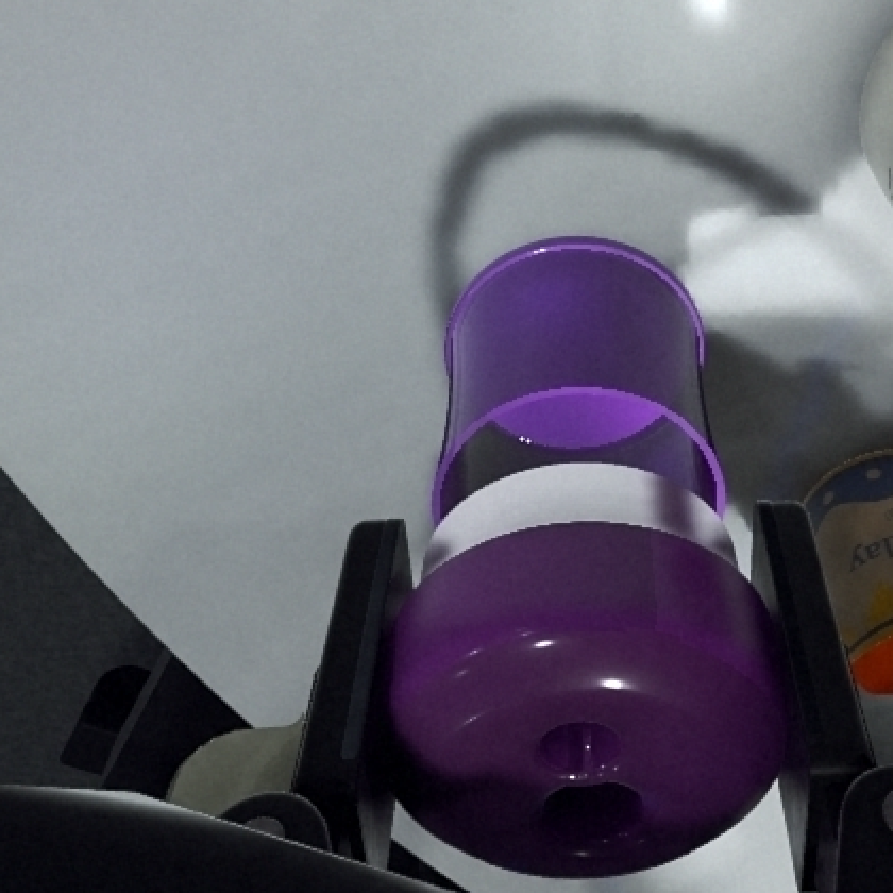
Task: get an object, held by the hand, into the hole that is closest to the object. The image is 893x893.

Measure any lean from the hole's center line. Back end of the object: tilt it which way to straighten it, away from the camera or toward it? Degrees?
Toward the camera, 5°
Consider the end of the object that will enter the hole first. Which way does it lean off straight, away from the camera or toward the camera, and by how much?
Toward the camera, 5°
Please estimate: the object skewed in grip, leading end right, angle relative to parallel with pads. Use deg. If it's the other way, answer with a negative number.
0
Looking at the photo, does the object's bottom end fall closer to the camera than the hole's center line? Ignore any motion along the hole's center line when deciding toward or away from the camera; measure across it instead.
Yes
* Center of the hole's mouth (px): (579, 507)
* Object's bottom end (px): (580, 577)
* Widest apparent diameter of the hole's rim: 276 px
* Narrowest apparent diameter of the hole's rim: 214 px
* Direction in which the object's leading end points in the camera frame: [-0.04, -0.52, 0.85]
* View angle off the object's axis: 50°
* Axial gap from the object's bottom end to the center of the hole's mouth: 23.1 mm
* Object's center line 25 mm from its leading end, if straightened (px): (584, 749)
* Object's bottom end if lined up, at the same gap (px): (582, 628)
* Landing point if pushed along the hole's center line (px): (577, 459)
